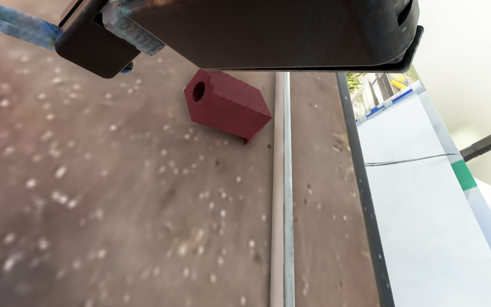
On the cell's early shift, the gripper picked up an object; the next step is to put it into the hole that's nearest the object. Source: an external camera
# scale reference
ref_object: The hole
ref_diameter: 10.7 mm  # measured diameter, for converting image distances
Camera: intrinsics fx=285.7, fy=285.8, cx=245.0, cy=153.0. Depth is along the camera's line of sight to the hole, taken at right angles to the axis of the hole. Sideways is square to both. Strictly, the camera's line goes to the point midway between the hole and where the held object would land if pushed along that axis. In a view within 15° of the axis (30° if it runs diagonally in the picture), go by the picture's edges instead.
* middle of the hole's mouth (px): [198, 91]
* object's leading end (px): [131, 67]
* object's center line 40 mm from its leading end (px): [11, 21]
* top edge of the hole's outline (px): [202, 81]
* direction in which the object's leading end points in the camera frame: [0.74, 0.18, 0.65]
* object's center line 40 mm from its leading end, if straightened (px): [11, 19]
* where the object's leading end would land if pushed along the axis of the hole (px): [196, 92]
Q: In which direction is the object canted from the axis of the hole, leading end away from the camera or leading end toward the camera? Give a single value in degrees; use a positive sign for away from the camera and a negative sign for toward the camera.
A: 0
